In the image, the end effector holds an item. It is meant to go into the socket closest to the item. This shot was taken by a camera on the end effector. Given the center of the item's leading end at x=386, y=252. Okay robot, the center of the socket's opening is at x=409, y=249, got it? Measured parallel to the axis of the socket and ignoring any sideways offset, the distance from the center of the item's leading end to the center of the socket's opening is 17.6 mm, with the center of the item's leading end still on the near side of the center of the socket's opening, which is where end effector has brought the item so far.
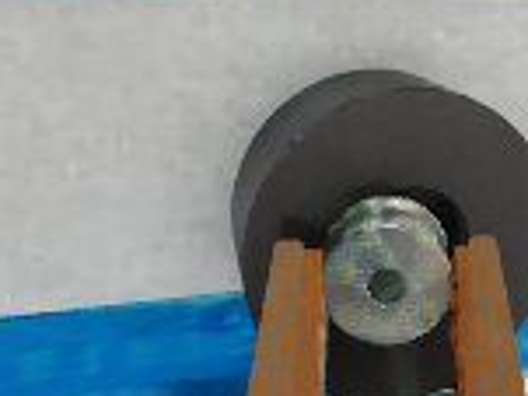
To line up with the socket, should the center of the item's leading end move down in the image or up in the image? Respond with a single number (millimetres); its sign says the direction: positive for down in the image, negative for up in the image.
7.1

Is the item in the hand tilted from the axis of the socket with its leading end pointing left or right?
right

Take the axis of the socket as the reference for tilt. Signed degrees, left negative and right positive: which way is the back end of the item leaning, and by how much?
-16°

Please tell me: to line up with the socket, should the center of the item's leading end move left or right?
right

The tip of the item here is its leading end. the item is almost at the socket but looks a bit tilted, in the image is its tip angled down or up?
its tip is angled up.

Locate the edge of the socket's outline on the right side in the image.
x=469, y=242

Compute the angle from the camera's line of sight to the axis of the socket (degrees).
27°

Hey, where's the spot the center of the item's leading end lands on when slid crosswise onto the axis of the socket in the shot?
x=439, y=285

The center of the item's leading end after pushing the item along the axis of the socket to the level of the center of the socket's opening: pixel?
x=362, y=219
